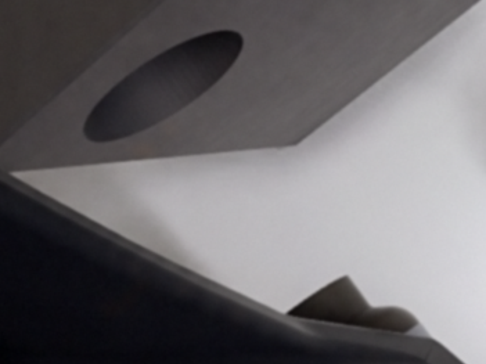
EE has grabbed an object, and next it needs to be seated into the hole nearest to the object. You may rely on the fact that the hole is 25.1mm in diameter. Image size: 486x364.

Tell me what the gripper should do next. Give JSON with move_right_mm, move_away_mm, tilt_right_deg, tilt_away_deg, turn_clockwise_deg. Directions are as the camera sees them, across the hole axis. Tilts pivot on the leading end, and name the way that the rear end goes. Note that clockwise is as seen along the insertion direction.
{"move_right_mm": 2.5, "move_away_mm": 1.6, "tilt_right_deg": -1, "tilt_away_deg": 4, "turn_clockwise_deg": 0}
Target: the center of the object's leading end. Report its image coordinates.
(299, 311)
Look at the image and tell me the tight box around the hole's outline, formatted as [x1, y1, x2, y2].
[83, 30, 243, 142]
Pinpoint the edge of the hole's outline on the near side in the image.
(148, 60)
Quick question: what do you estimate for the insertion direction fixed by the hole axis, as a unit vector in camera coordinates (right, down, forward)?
[-0.58, -0.81, 0.04]
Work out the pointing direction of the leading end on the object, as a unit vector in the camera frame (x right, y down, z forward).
[-0.60, -0.80, 0.11]
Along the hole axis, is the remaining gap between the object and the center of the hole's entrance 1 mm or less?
No
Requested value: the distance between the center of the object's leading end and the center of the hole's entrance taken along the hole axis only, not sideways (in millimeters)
35.6
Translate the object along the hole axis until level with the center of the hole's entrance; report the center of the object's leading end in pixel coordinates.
(148, 94)
